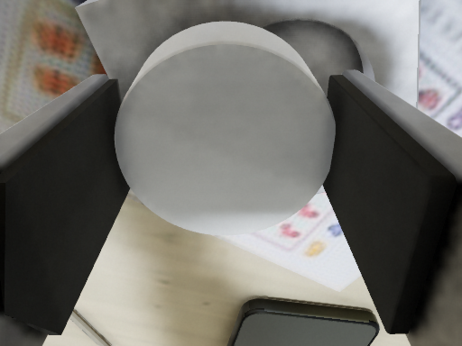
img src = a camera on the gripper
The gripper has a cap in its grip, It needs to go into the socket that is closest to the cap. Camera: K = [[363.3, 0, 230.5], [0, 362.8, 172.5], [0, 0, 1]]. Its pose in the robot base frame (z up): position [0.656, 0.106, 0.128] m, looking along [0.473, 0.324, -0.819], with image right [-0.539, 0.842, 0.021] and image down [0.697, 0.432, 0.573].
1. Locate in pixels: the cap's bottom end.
[225, 120]
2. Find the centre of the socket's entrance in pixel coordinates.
[289, 108]
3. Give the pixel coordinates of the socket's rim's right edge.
[375, 90]
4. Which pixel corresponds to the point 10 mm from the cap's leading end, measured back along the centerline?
[225, 136]
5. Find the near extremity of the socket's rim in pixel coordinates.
[277, 20]
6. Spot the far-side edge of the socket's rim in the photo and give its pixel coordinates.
[298, 175]
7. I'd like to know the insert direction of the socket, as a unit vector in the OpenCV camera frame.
[-0.02, -0.57, 0.82]
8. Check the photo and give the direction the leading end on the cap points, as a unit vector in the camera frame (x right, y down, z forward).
[-0.02, -0.55, 0.83]
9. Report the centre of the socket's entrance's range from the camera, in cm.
12.0 cm
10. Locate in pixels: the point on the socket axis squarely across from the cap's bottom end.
[297, 130]
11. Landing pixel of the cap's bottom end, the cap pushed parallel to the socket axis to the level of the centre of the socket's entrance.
[225, 98]
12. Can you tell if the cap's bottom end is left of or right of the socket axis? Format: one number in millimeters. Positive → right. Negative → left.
-19
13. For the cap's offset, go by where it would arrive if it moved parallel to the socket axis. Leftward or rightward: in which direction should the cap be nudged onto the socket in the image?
Rightward
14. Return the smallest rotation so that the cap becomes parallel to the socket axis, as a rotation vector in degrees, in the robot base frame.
[-1, 1, 0]
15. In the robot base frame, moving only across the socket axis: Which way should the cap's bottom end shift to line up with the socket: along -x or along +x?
-x
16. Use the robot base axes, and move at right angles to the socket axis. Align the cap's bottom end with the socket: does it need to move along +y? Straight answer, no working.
Yes
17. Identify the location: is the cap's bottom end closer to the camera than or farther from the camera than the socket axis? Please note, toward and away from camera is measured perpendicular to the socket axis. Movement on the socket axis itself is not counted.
Closer
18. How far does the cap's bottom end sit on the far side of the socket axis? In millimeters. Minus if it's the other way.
-8
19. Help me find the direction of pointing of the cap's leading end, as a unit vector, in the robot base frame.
[0.02, 0.01, -1.00]
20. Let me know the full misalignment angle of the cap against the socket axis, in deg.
1
